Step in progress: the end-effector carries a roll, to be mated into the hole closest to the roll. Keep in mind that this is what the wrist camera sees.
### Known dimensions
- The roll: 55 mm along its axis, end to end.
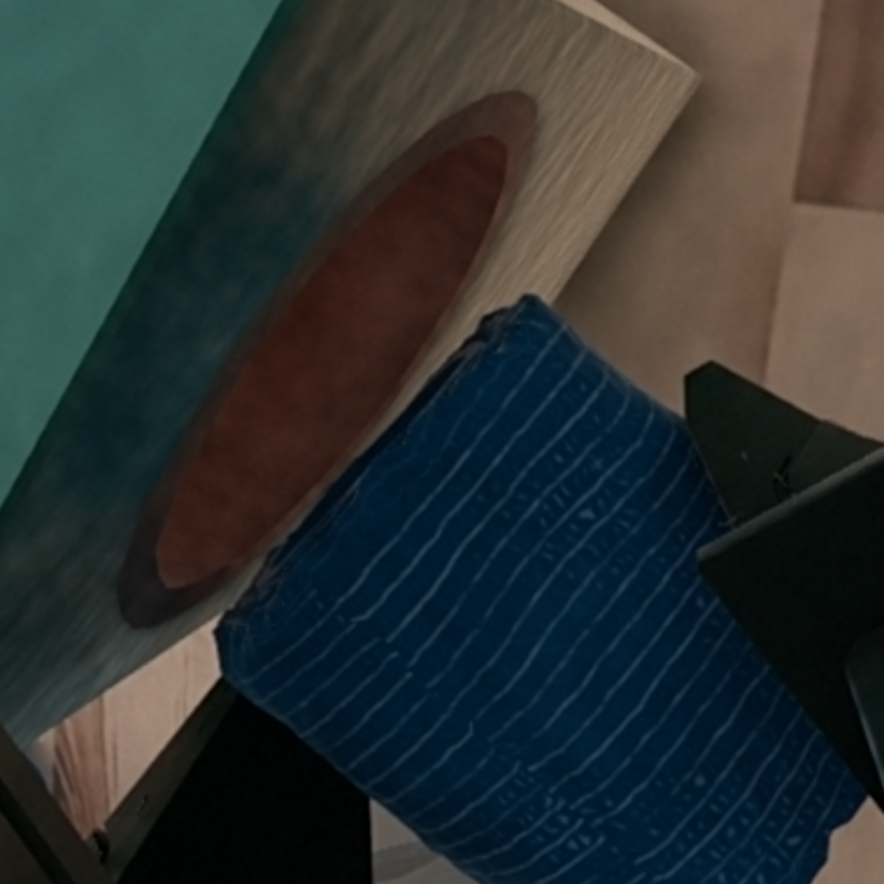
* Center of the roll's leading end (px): x=359, y=453
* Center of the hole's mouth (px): x=343, y=367
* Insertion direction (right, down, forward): [-0.81, -0.59, 0.06]
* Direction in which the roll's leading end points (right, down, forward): [-0.72, -0.67, -0.16]
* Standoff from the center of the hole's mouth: 7 mm
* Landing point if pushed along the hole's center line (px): x=308, y=415
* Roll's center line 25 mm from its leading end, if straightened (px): x=561, y=603
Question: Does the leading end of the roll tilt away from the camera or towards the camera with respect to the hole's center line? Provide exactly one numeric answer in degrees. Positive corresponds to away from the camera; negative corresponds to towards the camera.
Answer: -13
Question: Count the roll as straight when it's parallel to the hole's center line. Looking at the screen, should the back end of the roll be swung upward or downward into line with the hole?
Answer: upward
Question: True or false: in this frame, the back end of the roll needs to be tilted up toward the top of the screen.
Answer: True
